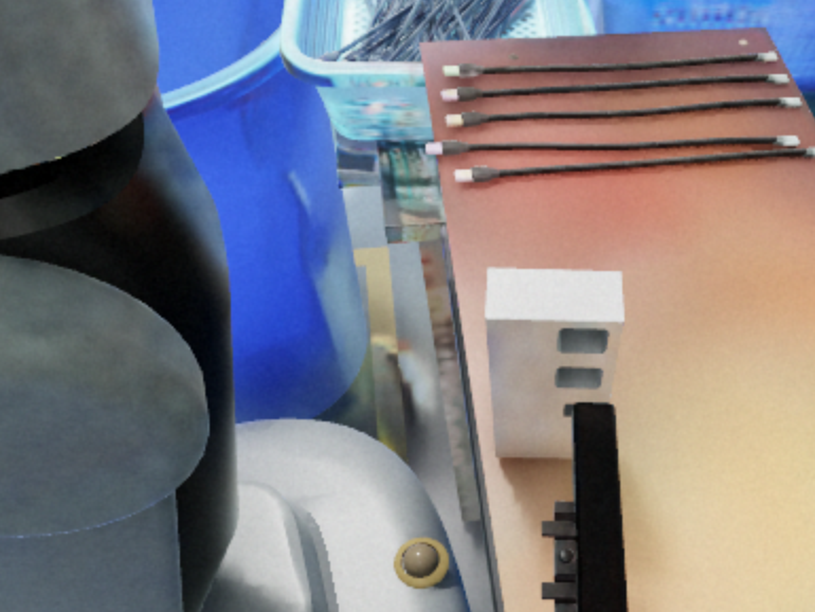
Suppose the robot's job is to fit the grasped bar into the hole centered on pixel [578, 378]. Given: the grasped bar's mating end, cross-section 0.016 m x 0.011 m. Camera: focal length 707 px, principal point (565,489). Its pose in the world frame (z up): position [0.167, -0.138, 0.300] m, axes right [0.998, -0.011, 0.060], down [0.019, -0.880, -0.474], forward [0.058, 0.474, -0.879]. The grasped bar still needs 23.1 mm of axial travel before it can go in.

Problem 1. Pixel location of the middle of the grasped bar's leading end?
(592,408)
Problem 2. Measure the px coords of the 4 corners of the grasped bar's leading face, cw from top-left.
(574,399), (614,400), (610,418), (571,417)
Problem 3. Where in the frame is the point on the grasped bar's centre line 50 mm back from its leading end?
(597,523)
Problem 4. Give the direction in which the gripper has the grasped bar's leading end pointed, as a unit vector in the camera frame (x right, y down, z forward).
[-0.01, -0.85, 0.52]
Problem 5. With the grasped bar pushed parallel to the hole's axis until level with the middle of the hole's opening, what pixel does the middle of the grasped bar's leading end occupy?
(591,361)
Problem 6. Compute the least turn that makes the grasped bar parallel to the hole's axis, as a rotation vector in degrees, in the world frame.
[3, 0, 0]
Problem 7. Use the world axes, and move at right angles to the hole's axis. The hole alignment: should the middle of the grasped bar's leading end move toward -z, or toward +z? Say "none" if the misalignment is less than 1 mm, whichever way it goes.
-z
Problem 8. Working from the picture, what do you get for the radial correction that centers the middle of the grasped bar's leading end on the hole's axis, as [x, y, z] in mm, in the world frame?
[-4.1, 0.0, -11.2]
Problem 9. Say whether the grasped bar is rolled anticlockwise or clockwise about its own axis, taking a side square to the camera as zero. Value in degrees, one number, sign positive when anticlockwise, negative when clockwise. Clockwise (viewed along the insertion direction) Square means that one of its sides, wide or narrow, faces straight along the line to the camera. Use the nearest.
-8
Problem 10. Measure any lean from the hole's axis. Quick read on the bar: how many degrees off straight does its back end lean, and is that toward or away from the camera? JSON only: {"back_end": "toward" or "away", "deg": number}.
{"back_end": "toward", "deg": 3}
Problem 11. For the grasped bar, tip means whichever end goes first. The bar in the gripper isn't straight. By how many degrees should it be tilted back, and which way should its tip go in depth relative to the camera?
3°, tip toward the camera
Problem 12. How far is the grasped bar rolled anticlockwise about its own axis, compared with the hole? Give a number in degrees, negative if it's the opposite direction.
-2
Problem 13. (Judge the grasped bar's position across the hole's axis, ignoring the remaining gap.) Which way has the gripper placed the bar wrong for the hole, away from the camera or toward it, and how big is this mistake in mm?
Toward the camera, 11 mm.
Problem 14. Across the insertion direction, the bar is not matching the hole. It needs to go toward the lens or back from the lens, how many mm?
Back from the lens, 11 mm.
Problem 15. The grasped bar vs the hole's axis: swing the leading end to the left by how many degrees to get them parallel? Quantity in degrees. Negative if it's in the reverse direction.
0
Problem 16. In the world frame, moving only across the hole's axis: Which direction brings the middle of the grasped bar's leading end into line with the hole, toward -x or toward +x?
-x
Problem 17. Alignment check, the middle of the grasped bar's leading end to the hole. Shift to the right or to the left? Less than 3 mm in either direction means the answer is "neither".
left
